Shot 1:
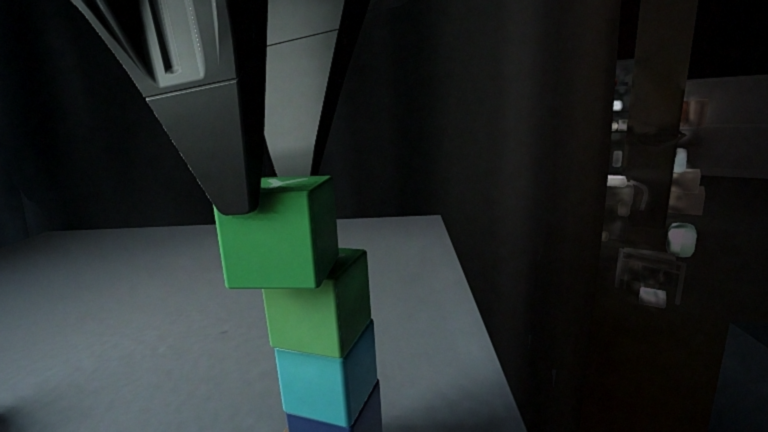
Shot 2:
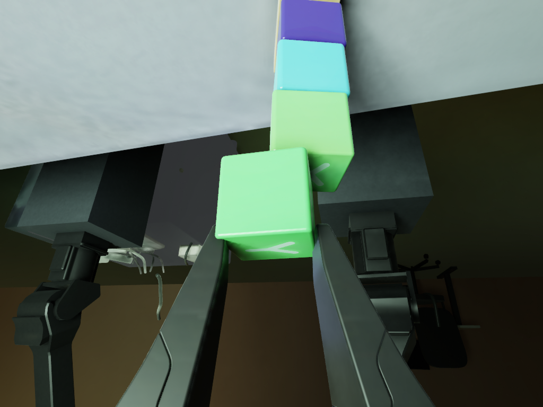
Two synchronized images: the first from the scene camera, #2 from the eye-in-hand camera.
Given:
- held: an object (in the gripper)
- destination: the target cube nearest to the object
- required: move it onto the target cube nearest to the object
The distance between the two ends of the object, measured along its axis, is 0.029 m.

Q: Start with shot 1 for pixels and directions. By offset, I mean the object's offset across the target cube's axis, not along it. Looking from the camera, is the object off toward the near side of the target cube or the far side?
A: Near side
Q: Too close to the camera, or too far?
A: Too close.
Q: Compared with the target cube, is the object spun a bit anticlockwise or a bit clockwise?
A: anticlockwise
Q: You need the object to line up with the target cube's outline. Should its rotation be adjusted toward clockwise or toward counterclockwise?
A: It should be adjusted toward clockwise.
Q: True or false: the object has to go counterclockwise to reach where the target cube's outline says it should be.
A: False.
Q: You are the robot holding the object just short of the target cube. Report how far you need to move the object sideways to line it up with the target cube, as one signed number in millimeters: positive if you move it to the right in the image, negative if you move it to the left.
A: +10 mm
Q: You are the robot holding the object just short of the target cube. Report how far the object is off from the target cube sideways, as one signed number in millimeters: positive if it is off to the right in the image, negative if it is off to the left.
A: -10 mm
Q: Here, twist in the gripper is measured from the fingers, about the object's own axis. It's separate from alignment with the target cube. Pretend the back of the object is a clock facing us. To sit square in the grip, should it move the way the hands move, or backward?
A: It should move the way the hands move, 13°.
